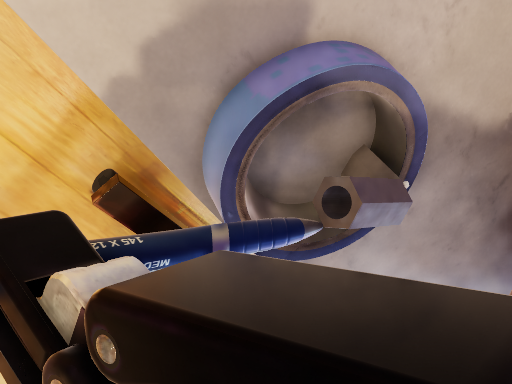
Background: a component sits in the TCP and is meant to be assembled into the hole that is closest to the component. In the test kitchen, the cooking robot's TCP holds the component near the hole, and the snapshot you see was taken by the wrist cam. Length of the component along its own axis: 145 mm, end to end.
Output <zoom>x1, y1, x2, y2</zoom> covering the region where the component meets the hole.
<zoom>240, 160, 380, 300</zoom>
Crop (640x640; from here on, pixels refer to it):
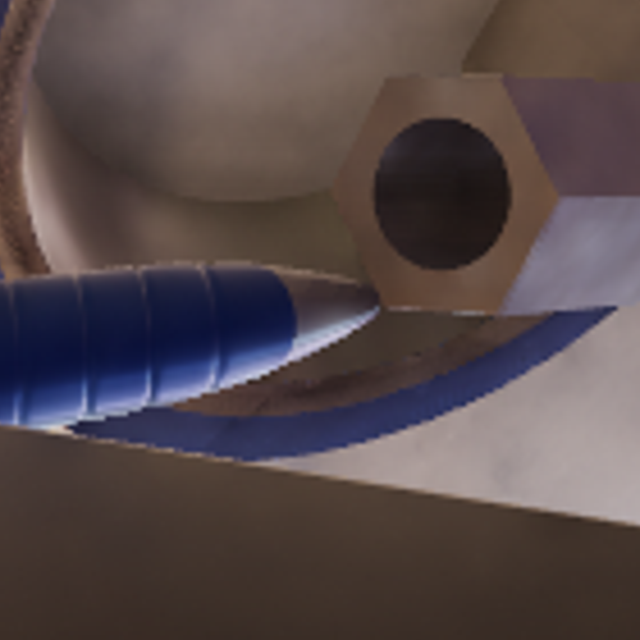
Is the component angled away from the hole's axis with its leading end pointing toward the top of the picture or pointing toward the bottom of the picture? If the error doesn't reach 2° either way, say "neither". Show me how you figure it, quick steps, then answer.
Leading end at (366, 300)
30 mm back along its center line: (109, 341)
If it were straight, that would be at (129, 319)
The difference has a component of 21.6 px toward the bottom of the picture
At about 13.71 px/mm, that's 21.6 / 13.71 = 1.6 mm
Its tail end leans asin(1.6 / 30) = 3° that way, so its leading end points toward the top of the picture
=> up
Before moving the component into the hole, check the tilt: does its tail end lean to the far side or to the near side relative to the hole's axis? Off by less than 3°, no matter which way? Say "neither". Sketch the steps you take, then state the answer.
If it were straight, the component would be seen about 35° from end-on
It's seen about 39° from end-on
Its tail end leans 39 - 35 = 4° to the far side, so its leading end points to the near side
=> far side
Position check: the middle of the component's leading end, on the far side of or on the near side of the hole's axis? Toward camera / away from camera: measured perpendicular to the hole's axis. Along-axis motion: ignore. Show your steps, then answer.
Leading end at (366, 300), hole at (440, 193)
Gap along the axis ≈ 2.7 mm
Pushed straight in, it lands at (385, 299)
Its miss has a component of 60.2 px to the far side
Scale that way ≈ 10.15 px/mm
Offset = 60.2 / 10.15 = 5.9 mm
=> far side
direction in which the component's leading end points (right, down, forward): [0.72, -0.05, 0.69]
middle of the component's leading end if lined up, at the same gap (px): (421, 194)
